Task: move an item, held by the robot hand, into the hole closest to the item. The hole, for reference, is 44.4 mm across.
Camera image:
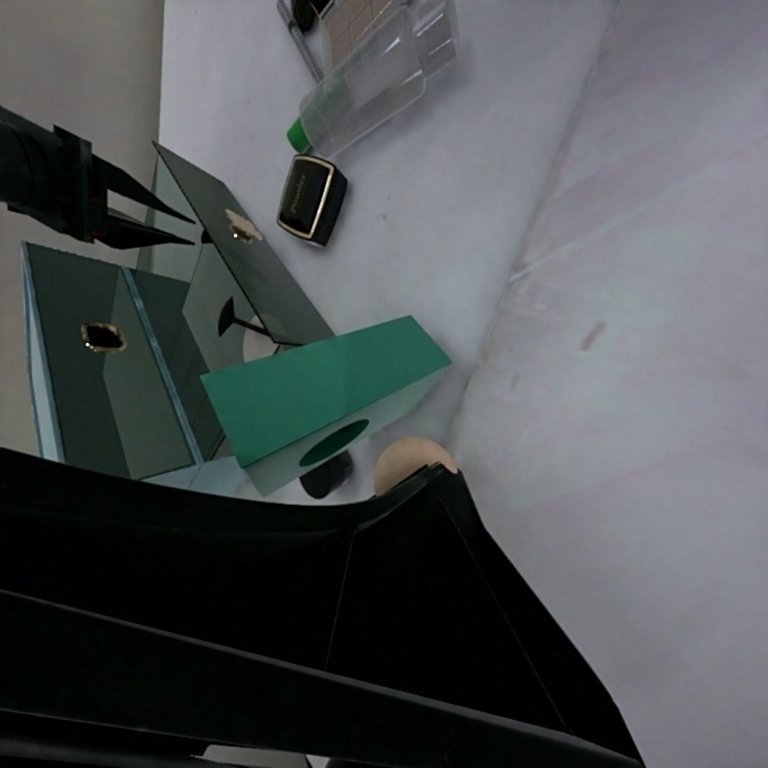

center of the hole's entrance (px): [336, 442]
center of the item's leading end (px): [392, 443]
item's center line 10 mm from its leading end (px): [403, 461]
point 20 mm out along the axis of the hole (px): [355, 474]
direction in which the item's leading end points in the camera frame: [-0.54, -0.78, 0.30]

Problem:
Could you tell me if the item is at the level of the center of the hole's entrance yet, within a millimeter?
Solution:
no
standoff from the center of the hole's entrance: 20 mm
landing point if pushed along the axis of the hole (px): [370, 412]

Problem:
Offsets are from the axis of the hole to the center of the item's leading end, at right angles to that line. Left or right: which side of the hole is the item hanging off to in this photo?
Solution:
right

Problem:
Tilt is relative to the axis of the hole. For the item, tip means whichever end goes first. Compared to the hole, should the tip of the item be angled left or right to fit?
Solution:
Left.

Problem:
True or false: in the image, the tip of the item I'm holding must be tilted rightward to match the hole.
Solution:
False

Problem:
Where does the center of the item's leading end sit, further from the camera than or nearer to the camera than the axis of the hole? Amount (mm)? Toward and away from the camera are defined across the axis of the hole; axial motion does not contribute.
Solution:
Can't tell exactly from this view: probably between 24 mm nearer and 13 mm nearer. I'd look again from closer, or from another side.
